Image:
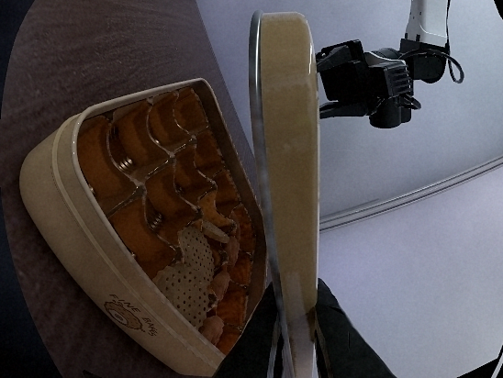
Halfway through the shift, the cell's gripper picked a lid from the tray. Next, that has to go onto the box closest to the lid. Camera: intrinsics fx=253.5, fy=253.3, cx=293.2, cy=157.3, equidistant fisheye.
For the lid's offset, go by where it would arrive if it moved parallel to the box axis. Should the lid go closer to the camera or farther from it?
Farther
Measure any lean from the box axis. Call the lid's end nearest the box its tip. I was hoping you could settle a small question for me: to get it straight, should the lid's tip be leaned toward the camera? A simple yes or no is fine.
No
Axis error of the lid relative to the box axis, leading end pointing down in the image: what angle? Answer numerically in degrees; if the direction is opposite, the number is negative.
-13
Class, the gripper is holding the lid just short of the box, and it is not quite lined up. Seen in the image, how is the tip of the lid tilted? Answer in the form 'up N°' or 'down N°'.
up 13°
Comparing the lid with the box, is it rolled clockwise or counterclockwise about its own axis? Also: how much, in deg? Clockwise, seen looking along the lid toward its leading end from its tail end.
Counterclockwise, 4°
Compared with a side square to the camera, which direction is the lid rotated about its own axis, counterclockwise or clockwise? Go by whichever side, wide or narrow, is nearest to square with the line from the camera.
Counterclockwise
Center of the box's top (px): (220, 208)
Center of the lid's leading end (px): (279, 190)
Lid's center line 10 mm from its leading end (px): (295, 189)
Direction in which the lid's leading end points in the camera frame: [-1.00, 0.06, -0.03]
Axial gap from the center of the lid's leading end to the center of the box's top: 47.0 mm
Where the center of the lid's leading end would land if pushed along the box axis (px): (213, 209)
